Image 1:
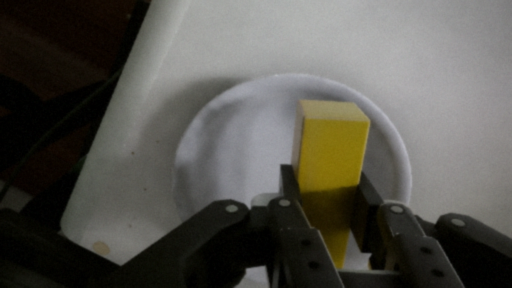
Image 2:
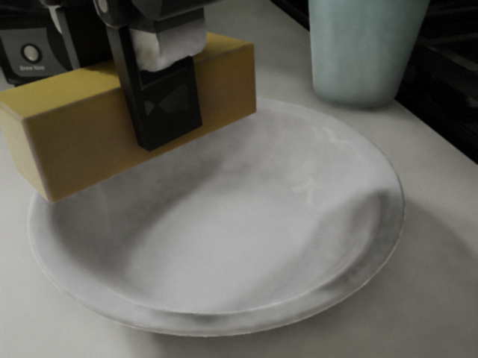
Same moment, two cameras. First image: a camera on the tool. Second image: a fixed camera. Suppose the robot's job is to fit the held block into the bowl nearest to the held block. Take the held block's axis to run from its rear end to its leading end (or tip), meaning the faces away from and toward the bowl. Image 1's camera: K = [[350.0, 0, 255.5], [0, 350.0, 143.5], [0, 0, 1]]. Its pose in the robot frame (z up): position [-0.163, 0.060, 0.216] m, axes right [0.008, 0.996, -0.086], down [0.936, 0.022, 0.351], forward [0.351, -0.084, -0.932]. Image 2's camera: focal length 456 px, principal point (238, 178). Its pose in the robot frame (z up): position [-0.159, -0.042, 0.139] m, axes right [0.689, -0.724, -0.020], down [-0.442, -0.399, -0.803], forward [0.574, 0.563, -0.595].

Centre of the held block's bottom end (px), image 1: (315, 179)
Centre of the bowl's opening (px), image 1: (288, 193)
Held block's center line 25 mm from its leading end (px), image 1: (324, 205)
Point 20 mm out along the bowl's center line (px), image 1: (288, 211)
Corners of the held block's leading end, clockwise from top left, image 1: (296, 98), (354, 102), (330, 246), (282, 244)
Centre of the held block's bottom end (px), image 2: (147, 140)
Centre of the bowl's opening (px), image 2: (216, 177)
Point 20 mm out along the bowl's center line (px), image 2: (213, 131)
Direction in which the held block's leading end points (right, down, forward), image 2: [0.06, 0.84, 0.54]
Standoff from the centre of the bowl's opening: 19.9 mm
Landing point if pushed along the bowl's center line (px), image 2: (155, 185)
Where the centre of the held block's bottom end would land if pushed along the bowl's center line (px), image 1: (312, 163)
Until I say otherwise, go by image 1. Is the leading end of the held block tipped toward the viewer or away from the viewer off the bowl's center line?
Toward
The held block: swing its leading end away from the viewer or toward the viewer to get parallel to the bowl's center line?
Away
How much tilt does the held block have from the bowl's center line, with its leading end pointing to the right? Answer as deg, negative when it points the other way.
-4.5
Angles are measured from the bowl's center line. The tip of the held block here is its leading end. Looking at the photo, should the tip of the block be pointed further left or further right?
It should be pointed further right.
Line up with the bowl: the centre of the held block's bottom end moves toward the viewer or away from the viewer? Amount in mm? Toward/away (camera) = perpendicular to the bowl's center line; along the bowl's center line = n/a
Away, 17.8 mm
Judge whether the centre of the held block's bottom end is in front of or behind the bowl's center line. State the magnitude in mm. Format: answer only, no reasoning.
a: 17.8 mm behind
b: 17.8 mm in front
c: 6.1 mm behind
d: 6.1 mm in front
b
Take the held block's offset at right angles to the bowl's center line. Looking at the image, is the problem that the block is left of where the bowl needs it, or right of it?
It's right of it.
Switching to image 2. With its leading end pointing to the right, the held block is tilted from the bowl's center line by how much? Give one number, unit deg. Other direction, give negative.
1.8
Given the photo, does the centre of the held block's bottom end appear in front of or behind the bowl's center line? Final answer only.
In front
